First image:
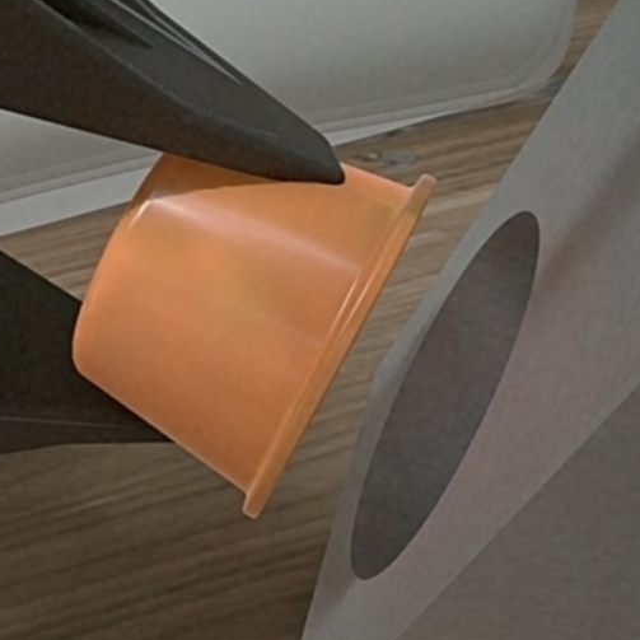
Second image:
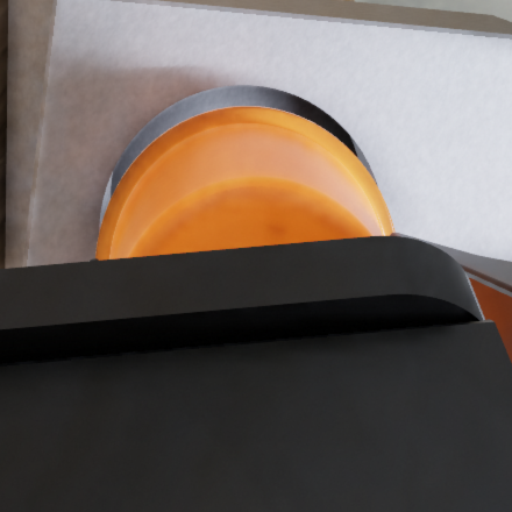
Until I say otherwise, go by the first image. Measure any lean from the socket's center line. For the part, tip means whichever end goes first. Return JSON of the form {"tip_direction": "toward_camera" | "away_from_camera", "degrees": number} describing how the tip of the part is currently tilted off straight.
{"tip_direction": "toward_camera", "degrees": 6}

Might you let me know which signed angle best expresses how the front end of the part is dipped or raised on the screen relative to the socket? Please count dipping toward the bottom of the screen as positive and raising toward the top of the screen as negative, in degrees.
+4°
